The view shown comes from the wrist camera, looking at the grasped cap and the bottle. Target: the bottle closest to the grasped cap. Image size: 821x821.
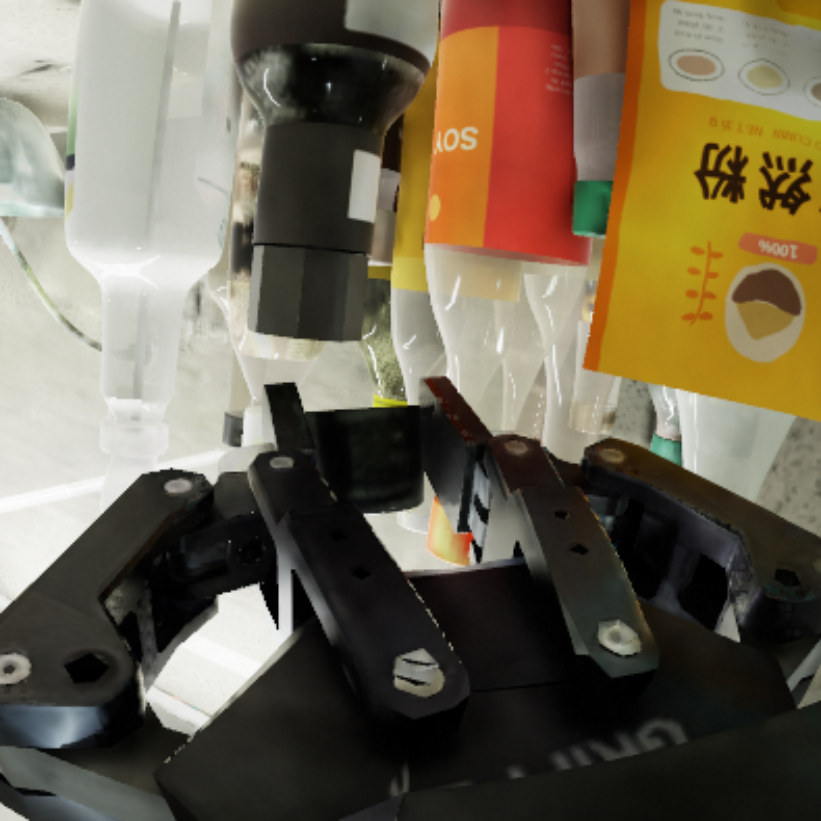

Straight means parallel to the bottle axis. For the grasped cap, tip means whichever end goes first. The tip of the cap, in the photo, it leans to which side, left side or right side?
left

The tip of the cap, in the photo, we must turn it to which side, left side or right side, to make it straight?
right

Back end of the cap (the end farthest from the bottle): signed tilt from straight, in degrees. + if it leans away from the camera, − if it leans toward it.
-11°

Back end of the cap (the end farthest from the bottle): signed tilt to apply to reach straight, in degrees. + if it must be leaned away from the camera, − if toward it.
11°

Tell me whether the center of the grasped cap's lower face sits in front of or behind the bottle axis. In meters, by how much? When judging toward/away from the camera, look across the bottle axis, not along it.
Can't tell exactly from this view: somewhere between 0.0100 m in front and 0.0140 m behind. I'd look again from closer, or from another side.

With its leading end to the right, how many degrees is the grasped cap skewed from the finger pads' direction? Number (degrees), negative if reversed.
-1

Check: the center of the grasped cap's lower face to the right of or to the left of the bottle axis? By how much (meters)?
Right, 0.0142 m

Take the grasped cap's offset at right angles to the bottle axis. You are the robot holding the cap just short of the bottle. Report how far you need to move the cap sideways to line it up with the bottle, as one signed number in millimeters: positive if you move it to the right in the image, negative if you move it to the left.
-14.2 mm
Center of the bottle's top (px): (303, 334)
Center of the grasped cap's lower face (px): (353, 409)
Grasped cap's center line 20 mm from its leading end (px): (358, 490)
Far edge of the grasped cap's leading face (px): (353, 409)
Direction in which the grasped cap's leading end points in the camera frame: [-0.06, -1.00, 0.08]
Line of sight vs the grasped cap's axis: 89 degrees
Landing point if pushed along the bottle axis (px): (360, 341)
